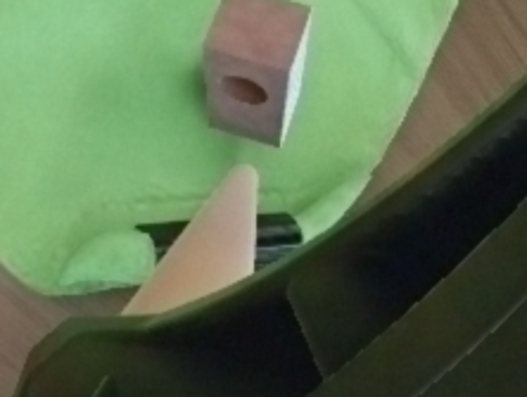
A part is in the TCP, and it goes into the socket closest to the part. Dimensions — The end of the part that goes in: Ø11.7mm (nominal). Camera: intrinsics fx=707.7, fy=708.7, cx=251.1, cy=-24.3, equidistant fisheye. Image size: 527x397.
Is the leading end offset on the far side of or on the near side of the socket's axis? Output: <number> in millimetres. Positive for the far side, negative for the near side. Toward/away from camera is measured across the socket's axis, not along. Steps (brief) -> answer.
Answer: Leading end at [247, 166], socket at [243, 90]
Gap along the axis ≈ 21.3 mm
Pushed straight in, it lands at [275, 87]
Its miss has a component of 14.1 px to the near side
Scale that way ≈ 1.92 px/mm
Offset = 14.1 / 1.92 = 7.3 mm
Answer: -7.3

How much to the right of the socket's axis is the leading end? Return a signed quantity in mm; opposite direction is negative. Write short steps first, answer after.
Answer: Leading end at [247, 166], socket at [243, 90]
Gap along the axis ≈ 21.3 mm
Pushed straight in, it lands at [275, 87]
Its miss has a component of 29.1 px right
Scale that way ≈ 4.19 px/mm
Offset = 29.1 / 4.19 = 6.9 mm
Answer: 6.9

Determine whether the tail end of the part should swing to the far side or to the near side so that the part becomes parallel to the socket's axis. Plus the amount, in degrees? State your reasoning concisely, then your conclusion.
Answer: If it were straight, the part would be seen about 69° from end-on
It's seen about 52° from end-on
Its tail end leans 69 - 52 = 17° to the near side, so its leading end points to the far side
Answer: 17° to the far side

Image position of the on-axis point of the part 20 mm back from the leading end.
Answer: [220, 238]

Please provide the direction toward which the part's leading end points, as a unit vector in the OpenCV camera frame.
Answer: [0.27, -0.55, 0.79]

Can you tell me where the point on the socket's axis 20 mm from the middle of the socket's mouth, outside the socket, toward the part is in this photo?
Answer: [215, 162]

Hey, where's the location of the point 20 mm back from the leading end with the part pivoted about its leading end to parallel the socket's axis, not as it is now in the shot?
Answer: [216, 249]
